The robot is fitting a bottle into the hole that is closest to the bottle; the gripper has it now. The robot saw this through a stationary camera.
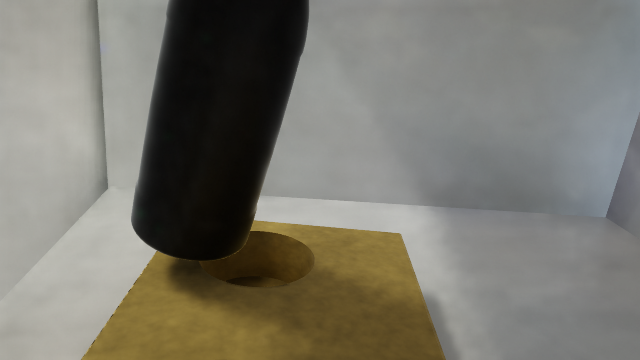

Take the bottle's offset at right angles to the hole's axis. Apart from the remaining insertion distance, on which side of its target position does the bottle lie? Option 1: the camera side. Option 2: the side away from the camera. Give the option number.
1
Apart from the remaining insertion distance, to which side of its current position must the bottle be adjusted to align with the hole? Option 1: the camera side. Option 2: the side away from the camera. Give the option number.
2
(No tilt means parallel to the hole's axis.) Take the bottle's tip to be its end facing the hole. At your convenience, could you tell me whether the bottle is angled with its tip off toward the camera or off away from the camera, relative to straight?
Away
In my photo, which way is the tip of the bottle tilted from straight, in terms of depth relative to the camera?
Away from the camera
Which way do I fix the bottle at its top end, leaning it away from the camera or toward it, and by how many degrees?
Away from the camera, 6°
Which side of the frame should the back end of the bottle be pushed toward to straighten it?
Left
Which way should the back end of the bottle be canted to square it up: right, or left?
It should be canted left.
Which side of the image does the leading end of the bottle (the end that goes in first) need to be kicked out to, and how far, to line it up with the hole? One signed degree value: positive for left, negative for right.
-11°
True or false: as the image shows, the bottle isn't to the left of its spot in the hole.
False
